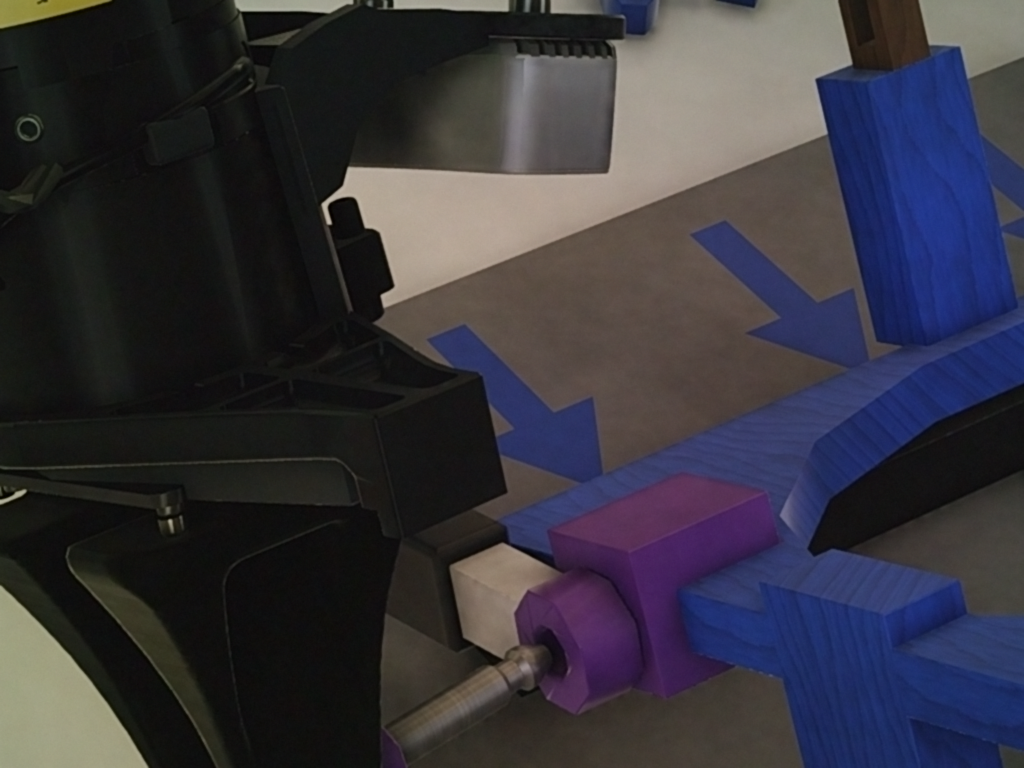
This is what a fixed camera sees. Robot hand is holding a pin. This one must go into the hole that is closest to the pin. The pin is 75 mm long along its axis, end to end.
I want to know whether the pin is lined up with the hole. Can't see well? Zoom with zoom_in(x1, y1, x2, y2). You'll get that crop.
zoom_in(420, 580, 600, 760)
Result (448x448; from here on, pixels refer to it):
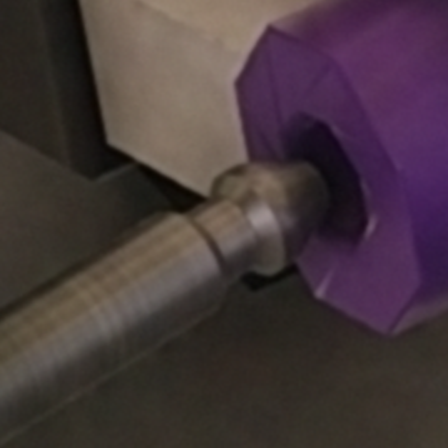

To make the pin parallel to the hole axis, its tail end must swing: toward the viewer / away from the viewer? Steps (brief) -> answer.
Leading end at (312, 184)
20 mm back along its center line: (97, 316)
If it were straight, that would be at (78, 297)
The difference has a component of 7.1 px toward the viewer
At about 5.78 px/mm, that's 7.1 / 5.78 = 1.2 mm
Its tail end leans asin(1.2 / 20) = 3° that way, so its leading end points away from the viewer
Answer: away

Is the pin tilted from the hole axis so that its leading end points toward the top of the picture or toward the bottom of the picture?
up
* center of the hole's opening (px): (326, 180)
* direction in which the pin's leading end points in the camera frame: [0.75, -0.42, 0.50]
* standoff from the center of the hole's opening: 1.1 mm
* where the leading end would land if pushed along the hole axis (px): (325, 177)
